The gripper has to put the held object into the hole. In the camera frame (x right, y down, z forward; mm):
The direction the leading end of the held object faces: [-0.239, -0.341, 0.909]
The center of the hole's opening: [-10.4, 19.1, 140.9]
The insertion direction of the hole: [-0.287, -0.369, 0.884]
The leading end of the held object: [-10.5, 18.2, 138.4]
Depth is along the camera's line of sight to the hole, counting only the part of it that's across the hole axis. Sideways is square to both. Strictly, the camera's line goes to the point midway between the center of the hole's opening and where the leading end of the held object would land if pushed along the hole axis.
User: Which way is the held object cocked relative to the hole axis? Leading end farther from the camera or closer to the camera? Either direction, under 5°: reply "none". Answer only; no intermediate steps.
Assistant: none
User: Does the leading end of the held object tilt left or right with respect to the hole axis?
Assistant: right
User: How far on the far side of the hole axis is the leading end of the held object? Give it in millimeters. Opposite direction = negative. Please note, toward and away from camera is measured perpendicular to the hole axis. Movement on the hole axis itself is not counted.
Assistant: -1.9
